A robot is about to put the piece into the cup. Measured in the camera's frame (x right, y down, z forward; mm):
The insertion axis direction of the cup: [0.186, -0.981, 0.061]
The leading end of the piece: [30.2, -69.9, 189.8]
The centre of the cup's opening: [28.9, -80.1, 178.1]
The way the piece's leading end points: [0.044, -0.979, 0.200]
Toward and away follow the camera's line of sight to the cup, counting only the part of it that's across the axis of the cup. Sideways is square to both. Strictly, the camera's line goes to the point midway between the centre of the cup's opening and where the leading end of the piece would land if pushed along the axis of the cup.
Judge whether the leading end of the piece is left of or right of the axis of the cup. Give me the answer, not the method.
Right
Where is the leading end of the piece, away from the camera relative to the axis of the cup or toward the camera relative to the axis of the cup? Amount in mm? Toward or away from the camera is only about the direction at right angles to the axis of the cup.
12.6 mm away
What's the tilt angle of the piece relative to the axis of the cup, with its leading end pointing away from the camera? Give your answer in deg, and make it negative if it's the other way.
7.4
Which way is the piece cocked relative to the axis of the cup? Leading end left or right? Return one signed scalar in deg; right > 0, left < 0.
-8.6
